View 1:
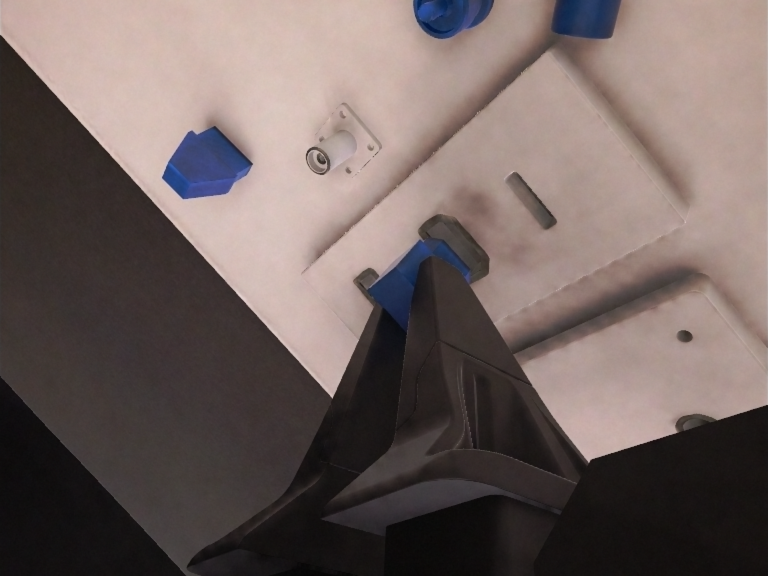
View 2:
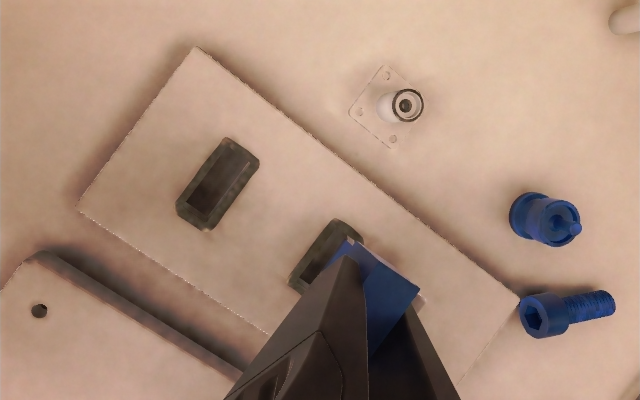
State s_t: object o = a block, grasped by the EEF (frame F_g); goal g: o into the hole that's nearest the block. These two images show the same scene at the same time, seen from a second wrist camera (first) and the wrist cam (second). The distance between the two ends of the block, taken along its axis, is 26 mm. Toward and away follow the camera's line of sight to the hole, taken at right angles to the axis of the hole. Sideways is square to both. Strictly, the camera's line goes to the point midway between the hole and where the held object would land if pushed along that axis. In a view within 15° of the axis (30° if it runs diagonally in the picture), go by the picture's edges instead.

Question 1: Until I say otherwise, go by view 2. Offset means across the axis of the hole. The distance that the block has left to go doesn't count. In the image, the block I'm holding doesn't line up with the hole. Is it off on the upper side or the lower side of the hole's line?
lower
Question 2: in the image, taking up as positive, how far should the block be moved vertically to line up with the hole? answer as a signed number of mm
+0.6 mm
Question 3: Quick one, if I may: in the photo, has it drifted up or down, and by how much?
Down, 0.6 mm
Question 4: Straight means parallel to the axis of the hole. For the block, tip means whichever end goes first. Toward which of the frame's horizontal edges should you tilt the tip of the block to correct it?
Toward the bottom edge
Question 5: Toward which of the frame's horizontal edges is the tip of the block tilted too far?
Toward the top edge
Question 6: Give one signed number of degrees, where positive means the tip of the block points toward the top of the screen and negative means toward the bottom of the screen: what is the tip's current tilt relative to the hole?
3.4
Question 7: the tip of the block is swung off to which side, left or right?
left
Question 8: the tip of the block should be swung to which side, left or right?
right
